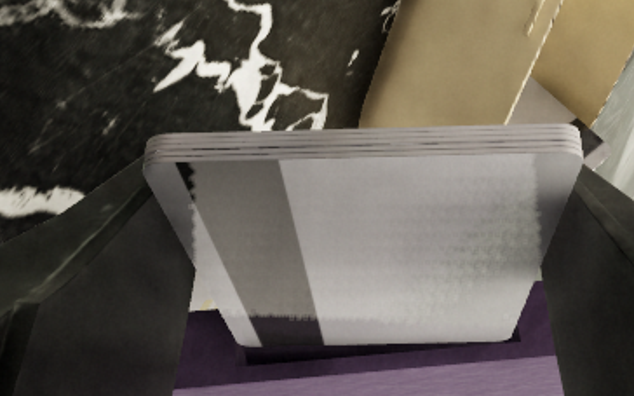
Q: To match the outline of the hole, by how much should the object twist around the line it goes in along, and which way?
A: Anticlockwise, 4°.
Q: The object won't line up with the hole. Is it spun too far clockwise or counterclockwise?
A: It's spun 4° too far clockwise.
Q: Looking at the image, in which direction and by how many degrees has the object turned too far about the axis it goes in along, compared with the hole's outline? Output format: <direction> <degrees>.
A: clockwise 4
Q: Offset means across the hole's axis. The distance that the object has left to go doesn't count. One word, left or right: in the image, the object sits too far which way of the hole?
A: left
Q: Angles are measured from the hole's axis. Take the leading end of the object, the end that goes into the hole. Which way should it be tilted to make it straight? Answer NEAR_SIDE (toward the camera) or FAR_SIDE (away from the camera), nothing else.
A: NEAR_SIDE
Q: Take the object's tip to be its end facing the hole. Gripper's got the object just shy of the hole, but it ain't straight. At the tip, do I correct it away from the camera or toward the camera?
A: Toward
